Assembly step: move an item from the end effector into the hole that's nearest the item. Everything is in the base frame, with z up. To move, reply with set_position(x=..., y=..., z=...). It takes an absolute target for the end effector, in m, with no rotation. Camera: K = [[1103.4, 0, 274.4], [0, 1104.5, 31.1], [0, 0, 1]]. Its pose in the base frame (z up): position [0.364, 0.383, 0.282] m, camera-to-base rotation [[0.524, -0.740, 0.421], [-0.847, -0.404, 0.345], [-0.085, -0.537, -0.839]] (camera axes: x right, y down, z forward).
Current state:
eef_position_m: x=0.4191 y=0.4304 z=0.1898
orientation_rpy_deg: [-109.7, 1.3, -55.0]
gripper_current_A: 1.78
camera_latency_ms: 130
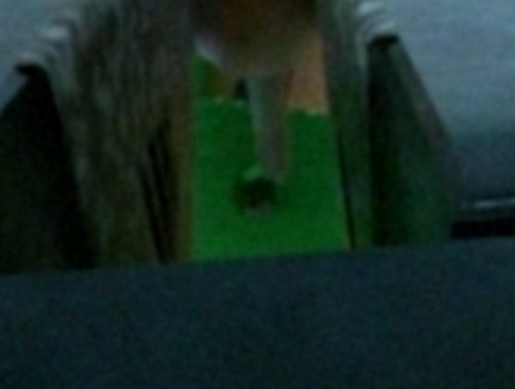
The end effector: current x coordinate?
0.4191
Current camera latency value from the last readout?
130 ms
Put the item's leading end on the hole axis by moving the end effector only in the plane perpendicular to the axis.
set_position(x=0.4174, y=0.4327, z=0.1898)
